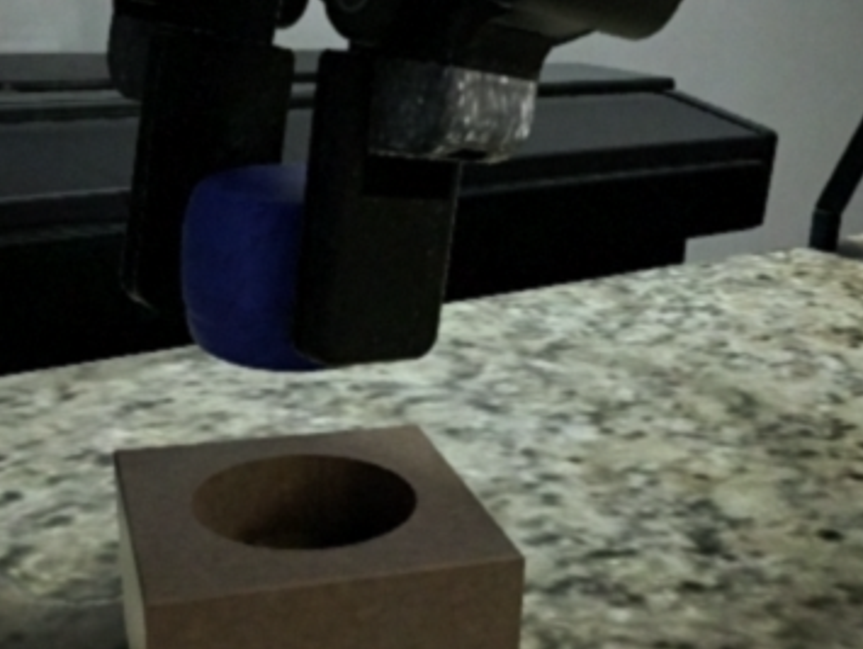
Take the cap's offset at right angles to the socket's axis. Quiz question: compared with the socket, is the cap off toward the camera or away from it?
Away from it
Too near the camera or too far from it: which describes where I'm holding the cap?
Too far from it.
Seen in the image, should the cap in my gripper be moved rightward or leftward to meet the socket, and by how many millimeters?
Rightward, 0.8 mm
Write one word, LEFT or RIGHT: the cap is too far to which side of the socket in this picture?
LEFT
